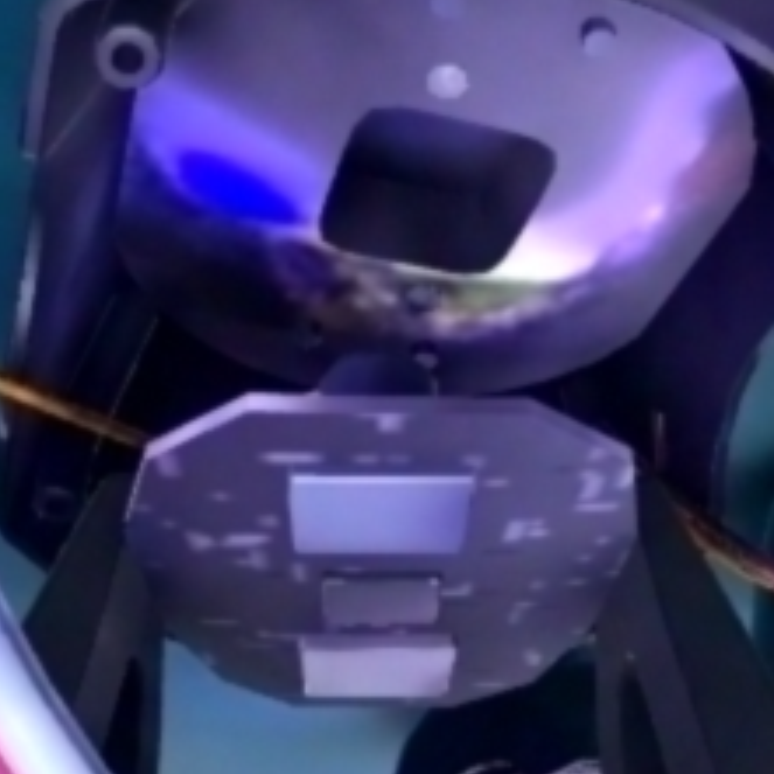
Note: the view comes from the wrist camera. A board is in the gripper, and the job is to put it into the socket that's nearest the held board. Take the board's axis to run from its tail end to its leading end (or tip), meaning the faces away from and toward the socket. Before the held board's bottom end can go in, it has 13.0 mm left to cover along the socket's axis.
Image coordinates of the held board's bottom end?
[378, 377]
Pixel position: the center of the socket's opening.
[434, 197]
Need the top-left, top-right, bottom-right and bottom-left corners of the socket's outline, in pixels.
[363, 96], [571, 145], [493, 281], [307, 245]
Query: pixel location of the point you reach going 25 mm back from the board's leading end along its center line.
[380, 606]
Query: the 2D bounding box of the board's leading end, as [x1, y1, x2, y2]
[320, 343, 436, 408]
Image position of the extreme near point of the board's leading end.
[375, 342]
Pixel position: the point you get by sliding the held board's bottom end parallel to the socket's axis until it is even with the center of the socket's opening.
[377, 280]
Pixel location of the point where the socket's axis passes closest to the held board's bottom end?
[440, 296]
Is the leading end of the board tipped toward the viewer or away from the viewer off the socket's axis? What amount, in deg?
toward, 1 degree
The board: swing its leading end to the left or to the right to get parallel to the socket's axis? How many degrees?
0 degrees
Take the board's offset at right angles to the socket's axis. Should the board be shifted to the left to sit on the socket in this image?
No
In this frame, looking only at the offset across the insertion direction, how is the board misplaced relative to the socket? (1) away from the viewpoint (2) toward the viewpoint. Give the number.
1
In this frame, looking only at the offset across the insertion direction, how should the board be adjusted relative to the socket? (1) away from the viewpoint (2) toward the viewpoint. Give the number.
2
